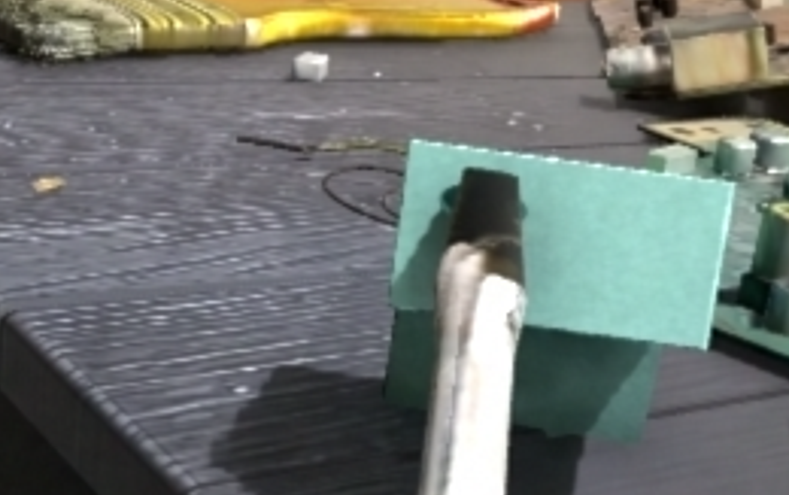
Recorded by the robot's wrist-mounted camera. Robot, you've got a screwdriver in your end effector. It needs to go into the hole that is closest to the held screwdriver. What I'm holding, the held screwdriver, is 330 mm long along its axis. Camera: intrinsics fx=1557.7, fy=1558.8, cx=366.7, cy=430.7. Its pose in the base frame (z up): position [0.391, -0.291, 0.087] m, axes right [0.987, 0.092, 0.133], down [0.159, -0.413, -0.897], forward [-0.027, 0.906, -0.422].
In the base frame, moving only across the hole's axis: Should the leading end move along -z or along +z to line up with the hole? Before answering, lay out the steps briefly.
Move right ≈ -0.9 mm, along [0.99, 0.03, 0.15]
Move toward the bottom of the picture ≈ 3.5 mm, along [0.15, -0.26, -0.95]
z: -0.9 × 0.15 + 3.5 × -0.95 = -3.5 mm
Answer: -z
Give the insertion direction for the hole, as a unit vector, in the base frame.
[0.01, 0.97, -0.26]
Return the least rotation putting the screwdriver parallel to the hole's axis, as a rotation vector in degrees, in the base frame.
[-28, 0, -1]
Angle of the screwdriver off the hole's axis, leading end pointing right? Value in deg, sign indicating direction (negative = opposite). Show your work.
Leading end at (491, 172)
30 mm back along its center line: (477, 325)
If it were straight, that would be at (495, 173)
The difference has a component of 15.6 px left
At about 10.95 px/mm, that's 15.6 / 10.95 = 1.4 mm
Its rear end leans asin(1.4 / 30) = 3° that way, so its leading end points right
Answer: 3
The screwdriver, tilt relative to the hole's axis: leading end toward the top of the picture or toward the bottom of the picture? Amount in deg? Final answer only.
28 degrees up
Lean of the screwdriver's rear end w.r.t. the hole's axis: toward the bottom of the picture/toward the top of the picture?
down
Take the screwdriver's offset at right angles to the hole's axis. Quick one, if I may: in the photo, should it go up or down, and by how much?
Down, 3.5 mm
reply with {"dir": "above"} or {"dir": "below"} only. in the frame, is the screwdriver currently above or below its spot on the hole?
{"dir": "above"}
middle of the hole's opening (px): (483, 205)
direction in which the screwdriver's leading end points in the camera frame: [0.11, -0.61, 0.79]
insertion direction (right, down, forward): [0.07, -0.17, 0.98]
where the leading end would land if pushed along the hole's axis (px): (491, 172)
